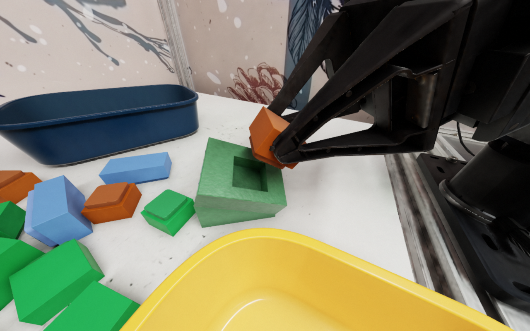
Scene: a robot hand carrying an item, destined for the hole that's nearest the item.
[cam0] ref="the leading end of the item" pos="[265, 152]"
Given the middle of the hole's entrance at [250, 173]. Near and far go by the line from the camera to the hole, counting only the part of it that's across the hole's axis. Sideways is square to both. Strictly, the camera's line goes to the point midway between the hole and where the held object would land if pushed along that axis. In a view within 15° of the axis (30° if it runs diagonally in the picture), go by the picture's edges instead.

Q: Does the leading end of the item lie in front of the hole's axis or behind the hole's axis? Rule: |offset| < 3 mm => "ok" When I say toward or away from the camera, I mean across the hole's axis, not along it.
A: In front

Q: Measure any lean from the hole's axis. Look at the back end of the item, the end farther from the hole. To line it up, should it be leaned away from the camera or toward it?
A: Toward it

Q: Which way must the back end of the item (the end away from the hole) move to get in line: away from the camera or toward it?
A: Toward it

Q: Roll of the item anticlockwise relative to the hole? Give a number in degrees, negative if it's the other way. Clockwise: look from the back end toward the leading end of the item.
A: 0

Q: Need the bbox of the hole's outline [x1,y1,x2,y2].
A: [232, 155, 268, 192]

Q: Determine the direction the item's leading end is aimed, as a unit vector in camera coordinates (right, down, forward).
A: [-0.57, 0.68, 0.46]

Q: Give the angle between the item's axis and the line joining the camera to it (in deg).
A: 66 deg

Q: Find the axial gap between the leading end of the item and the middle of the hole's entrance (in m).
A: 0.0385 m

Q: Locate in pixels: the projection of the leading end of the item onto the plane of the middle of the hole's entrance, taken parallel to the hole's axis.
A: [247, 179]

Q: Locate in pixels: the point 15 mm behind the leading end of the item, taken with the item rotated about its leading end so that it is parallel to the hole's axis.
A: [275, 139]
